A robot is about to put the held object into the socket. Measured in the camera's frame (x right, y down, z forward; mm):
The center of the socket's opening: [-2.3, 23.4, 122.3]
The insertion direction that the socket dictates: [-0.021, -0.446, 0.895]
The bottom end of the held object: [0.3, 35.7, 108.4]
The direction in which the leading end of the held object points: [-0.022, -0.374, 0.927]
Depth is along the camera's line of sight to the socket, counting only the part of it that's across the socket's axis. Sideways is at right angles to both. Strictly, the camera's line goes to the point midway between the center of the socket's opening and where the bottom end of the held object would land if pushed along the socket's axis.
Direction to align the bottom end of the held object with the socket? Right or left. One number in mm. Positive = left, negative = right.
2.2
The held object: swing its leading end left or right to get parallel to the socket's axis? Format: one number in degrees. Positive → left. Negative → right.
0
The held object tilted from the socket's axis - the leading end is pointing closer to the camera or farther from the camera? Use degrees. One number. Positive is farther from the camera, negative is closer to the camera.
5
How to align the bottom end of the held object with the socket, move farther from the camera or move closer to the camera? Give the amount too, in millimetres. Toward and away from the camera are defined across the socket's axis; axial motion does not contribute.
4.8 mm closer
